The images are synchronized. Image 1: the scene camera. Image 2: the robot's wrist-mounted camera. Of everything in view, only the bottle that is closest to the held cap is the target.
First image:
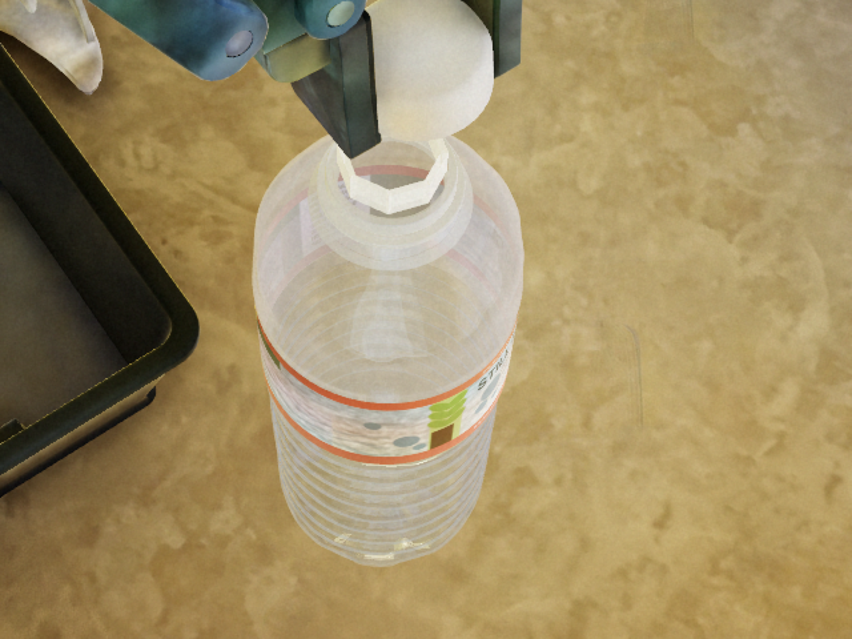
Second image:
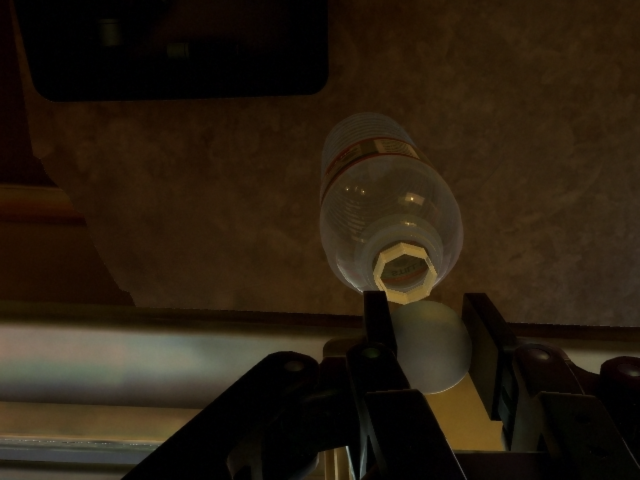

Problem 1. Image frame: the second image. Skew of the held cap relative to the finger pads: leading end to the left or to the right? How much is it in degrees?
Right, 1°
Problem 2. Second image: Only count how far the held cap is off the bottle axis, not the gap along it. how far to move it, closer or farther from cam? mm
closer, 6.2 mm
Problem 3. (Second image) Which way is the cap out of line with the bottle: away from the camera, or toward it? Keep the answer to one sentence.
It is out of line away from the camera.
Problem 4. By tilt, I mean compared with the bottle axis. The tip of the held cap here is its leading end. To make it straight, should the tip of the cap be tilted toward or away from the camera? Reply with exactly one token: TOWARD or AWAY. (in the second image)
TOWARD
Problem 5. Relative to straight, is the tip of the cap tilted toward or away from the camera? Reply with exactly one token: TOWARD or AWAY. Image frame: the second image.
AWAY
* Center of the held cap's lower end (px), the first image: (418, 80)
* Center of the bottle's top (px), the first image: (392, 148)
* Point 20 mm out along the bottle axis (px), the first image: (394, 93)
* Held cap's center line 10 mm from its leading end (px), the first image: (417, 47)
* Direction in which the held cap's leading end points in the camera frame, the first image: [0.03, 0.48, 0.88]
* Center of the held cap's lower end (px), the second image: (422, 340)
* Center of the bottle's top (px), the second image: (406, 278)
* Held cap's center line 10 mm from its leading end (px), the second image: (427, 356)
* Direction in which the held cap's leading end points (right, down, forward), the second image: [0.03, -0.32, 0.95]
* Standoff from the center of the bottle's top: 31.1 mm
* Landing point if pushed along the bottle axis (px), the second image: (407, 293)
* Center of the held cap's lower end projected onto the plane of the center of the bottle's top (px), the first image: (413, 167)
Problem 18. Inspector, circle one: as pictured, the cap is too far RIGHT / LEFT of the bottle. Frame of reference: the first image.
Right
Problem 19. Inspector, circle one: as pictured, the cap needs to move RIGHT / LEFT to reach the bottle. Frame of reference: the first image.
Left
